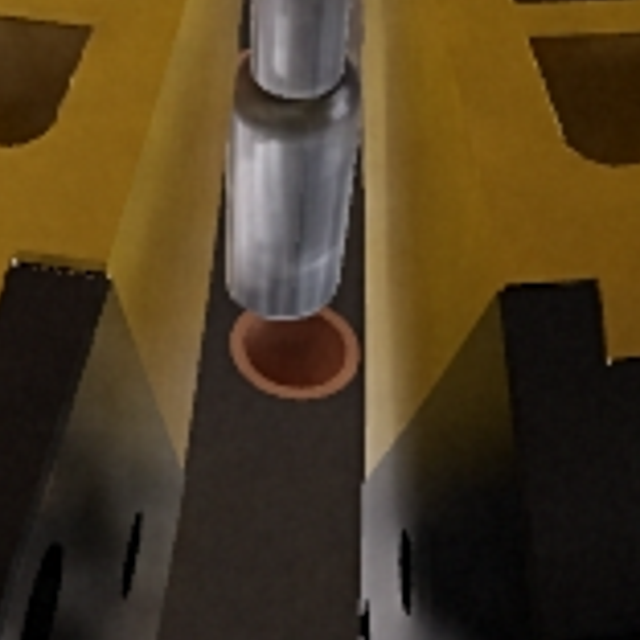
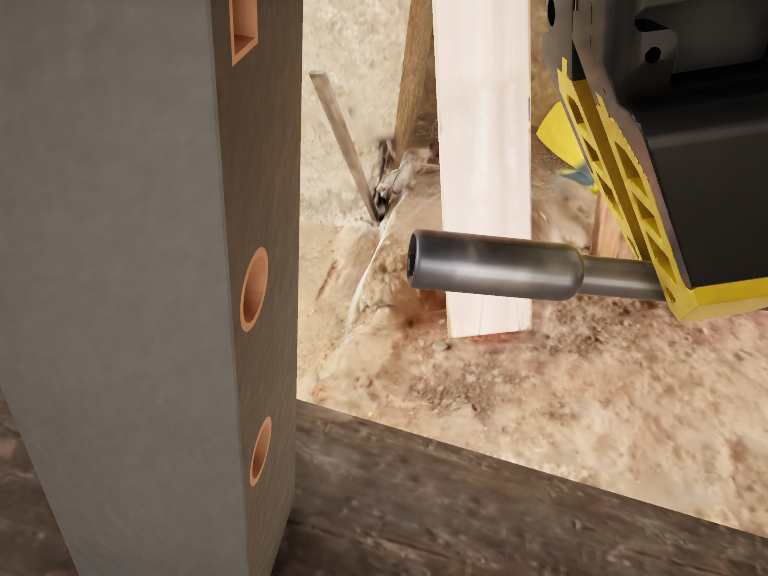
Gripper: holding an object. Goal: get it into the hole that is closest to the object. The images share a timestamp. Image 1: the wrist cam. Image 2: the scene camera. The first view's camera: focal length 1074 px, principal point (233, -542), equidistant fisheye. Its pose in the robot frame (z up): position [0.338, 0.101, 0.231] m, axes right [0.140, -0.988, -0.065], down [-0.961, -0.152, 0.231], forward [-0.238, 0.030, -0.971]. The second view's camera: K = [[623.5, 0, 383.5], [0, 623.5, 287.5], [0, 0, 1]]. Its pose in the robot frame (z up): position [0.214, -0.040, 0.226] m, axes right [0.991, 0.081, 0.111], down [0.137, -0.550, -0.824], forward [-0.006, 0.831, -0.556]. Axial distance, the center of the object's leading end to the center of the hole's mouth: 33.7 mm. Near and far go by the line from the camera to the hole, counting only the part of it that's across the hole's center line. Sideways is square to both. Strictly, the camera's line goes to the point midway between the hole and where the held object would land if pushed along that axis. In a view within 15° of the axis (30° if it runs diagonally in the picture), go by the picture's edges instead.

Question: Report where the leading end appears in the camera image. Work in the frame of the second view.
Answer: (410, 258)
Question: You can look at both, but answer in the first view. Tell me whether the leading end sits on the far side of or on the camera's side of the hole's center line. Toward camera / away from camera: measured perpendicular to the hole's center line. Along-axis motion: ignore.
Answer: camera's side
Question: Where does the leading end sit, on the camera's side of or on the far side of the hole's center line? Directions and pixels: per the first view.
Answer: camera's side
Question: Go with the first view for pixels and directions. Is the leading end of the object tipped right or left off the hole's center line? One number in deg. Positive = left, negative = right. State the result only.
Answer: -12
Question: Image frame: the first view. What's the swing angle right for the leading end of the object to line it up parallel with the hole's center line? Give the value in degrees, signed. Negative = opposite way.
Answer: -12
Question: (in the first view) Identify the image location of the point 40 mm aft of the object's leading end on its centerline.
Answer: (290, 65)
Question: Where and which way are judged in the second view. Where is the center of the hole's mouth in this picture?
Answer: (254, 289)
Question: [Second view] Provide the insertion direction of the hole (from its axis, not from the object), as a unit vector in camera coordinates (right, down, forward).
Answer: [-0.98, -0.17, 0.06]
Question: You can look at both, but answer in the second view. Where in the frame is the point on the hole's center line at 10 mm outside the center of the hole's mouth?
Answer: (297, 296)
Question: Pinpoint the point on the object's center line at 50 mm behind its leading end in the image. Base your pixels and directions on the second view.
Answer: (615, 275)
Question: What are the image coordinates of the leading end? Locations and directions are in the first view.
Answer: (282, 280)
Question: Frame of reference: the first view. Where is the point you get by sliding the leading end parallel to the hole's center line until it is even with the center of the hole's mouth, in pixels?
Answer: (226, 388)
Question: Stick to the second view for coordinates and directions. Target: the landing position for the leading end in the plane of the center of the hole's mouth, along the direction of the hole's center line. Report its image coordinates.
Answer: (268, 233)
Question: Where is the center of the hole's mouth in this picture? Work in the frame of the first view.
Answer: (295, 347)
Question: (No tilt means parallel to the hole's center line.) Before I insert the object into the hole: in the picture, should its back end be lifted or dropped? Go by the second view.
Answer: Dropped
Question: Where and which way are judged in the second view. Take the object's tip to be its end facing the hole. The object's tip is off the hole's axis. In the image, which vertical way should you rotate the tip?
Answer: Up
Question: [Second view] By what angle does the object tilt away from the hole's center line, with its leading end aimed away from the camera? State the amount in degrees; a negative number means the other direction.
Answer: -11
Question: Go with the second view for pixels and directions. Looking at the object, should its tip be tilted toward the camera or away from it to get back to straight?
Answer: away
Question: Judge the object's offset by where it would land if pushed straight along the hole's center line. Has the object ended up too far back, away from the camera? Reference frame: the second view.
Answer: Yes
